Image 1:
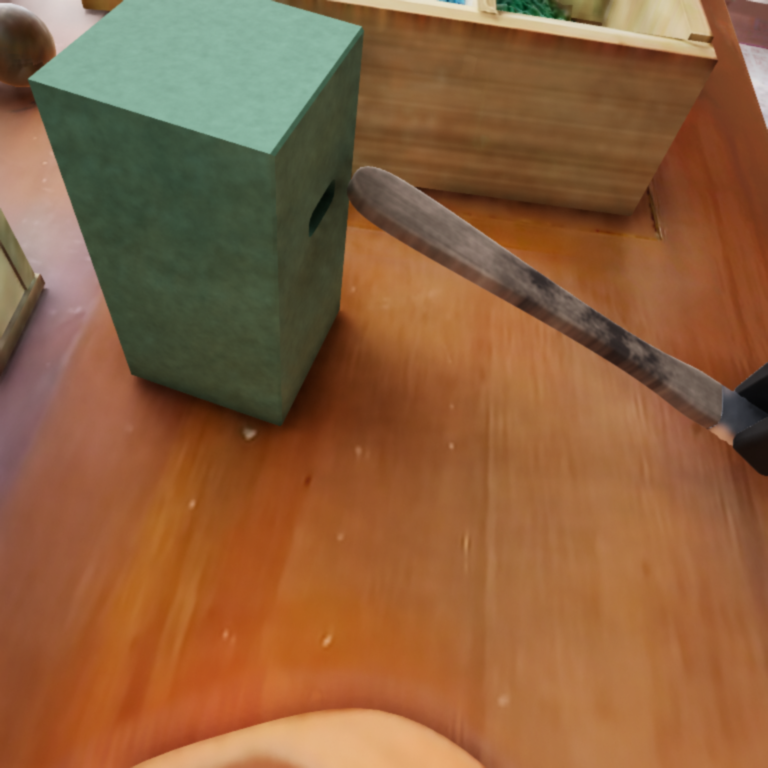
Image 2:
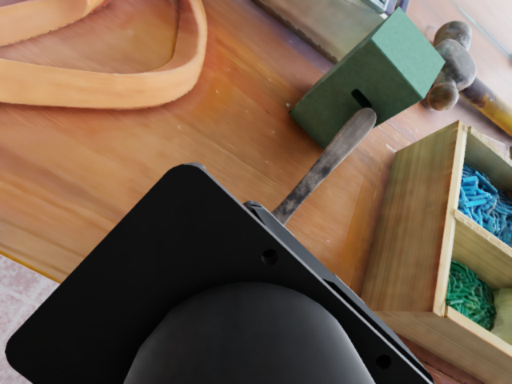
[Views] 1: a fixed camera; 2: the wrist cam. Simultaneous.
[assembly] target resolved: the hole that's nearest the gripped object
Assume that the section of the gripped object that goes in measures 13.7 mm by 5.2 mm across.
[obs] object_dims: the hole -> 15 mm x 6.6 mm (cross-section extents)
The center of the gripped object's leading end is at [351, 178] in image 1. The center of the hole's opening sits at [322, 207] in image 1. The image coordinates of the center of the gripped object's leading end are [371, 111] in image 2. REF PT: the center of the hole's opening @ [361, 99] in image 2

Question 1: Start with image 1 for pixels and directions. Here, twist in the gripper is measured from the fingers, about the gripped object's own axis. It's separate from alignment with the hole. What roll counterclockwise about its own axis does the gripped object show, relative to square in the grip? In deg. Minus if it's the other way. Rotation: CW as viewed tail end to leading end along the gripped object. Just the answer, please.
0

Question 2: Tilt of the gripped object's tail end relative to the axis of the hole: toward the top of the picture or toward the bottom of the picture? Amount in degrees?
14° down

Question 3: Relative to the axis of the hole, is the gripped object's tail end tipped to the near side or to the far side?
far side

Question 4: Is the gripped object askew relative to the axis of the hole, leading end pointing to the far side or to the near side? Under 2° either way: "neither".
near side

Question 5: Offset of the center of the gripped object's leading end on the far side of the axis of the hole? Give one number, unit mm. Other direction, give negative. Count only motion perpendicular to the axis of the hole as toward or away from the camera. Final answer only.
5.2

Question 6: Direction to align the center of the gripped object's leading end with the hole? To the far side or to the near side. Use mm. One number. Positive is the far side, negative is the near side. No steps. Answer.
-5.2
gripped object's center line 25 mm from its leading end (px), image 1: [448, 239]
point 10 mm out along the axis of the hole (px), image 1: [366, 221]
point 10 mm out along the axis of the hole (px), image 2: [354, 108]
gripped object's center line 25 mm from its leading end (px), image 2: [346, 140]
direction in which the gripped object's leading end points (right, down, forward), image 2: [0.66, -0.73, 0.18]
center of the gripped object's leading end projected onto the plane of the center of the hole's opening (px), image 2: [373, 108]
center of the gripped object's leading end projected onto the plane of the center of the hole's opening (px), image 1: [337, 174]
